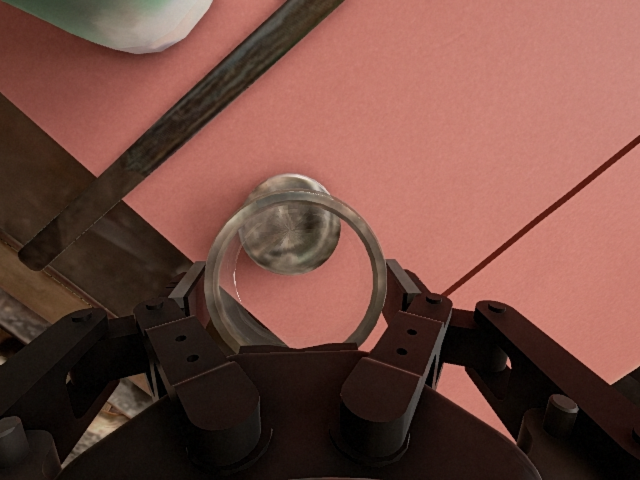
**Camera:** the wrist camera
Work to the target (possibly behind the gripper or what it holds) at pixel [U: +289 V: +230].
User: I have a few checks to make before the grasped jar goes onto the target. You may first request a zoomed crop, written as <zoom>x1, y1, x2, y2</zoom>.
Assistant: <zoom>170, 170, 420, 420</zoom>
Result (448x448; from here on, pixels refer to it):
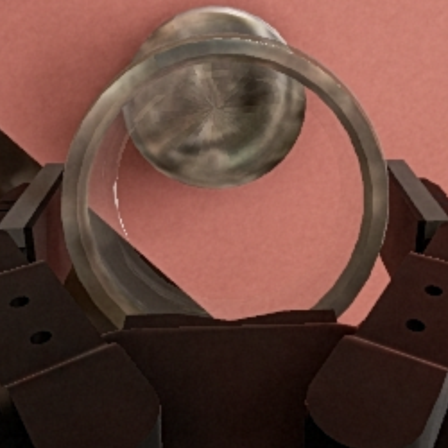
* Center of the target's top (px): [213, 108]
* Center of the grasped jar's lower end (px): [229, 186]
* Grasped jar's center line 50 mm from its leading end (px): [227, 195]
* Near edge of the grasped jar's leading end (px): [238, 71]
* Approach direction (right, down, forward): [-0.05, -0.30, 0.95]
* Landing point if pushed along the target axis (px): [230, 138]
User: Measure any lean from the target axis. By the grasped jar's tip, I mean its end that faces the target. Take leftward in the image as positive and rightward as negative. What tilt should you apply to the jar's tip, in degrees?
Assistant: 2°
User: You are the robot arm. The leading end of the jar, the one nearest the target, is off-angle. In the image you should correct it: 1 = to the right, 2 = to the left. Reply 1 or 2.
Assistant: 2
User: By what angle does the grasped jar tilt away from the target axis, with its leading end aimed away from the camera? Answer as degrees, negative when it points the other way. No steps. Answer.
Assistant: 21
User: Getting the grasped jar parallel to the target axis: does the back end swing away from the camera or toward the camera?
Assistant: Away
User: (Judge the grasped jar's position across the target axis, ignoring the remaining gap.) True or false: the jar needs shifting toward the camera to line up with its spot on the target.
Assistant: True
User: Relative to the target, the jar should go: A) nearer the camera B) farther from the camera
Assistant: A
